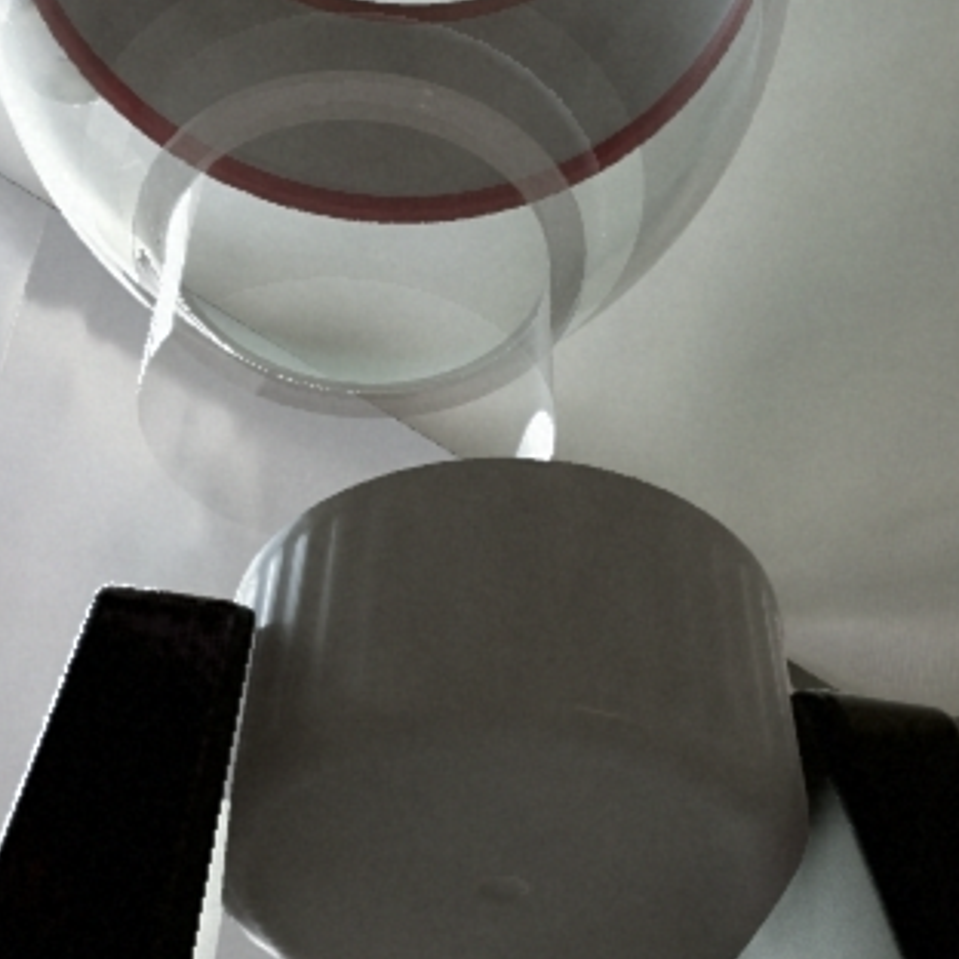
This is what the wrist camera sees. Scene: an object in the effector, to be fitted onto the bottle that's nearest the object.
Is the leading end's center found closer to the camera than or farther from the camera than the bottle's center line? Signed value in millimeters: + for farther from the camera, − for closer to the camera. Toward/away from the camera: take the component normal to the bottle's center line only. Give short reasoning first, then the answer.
Leading end at (504, 655), bottle at (359, 276)
Gap along the axis ≈ 27.4 mm
Pushed straight on, it lands at (497, 281)
Its miss has a component of 0.4 px farther from the camera
Scale that way ≈ 11.64 px/mm
Offset = 0.4 / 11.64 = 0.0 mm
Final answer: 0.0
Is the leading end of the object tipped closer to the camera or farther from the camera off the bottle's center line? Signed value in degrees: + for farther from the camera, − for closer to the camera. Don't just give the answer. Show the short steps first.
If it were straight, the object would be seen about 59° from end-on
It's seen about 52° from end-on
Its back end leans 59 - 52 = 7° closer to the camera, so its leading end points farther from the camera
Final answer: 7
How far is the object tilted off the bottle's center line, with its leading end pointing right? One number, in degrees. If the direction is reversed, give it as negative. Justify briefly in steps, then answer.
Leading end at (504, 655)
10 mm back along its center line: (504, 832)
If it were straight, that would be at (508, 845)
The difference has a component of 5.7 px left
At about 22.09 px/mm, that's 5.7 / 22.09 = 0.3 mm
Its back end leans asin(0.3 / 10) = 2° that way, so its leading end points right
Final answer: 2
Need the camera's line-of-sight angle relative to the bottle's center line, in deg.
43 degrees
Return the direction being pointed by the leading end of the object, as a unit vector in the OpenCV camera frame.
[0.03, -0.68, 0.73]
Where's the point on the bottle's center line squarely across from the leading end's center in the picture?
(330, 650)
